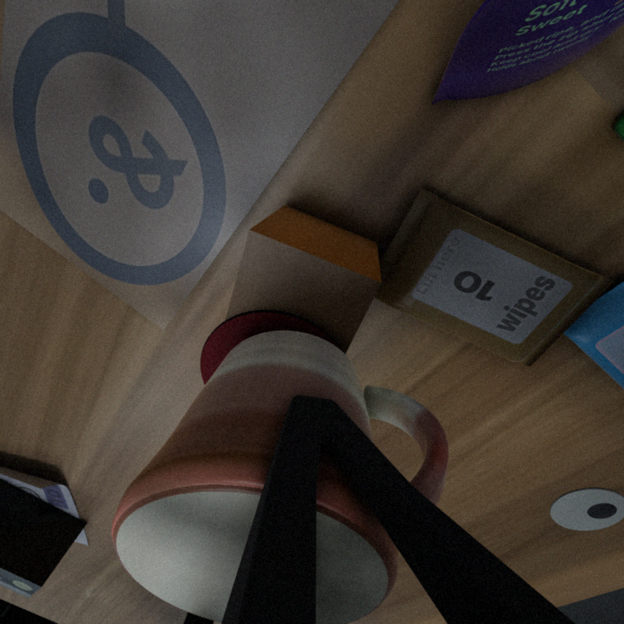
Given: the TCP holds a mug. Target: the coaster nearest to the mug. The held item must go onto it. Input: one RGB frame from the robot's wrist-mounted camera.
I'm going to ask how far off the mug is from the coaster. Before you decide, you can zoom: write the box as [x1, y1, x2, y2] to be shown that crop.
[110, 190, 490, 570]
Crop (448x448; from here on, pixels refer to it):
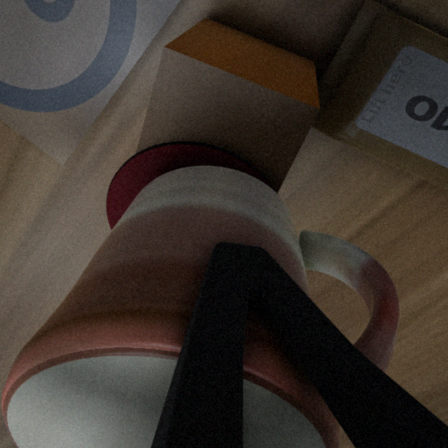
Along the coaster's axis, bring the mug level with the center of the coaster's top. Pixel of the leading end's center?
(217, 216)
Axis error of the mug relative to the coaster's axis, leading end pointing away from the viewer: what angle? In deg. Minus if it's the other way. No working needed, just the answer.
0
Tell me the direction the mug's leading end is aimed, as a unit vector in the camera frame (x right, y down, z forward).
[0.08, -0.47, 0.88]
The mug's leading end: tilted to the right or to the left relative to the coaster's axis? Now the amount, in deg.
3° left
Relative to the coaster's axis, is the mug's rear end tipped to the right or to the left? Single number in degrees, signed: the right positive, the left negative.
3
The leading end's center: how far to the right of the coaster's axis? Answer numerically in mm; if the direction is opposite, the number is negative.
9.5
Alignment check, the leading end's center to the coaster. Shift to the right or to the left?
left
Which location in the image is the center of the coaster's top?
(194, 225)
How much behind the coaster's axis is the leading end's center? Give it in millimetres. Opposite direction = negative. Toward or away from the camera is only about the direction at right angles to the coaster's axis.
-10.1
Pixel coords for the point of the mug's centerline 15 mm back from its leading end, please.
(207, 259)
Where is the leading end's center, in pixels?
(212, 234)
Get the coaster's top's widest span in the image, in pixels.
186
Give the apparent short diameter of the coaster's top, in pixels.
143
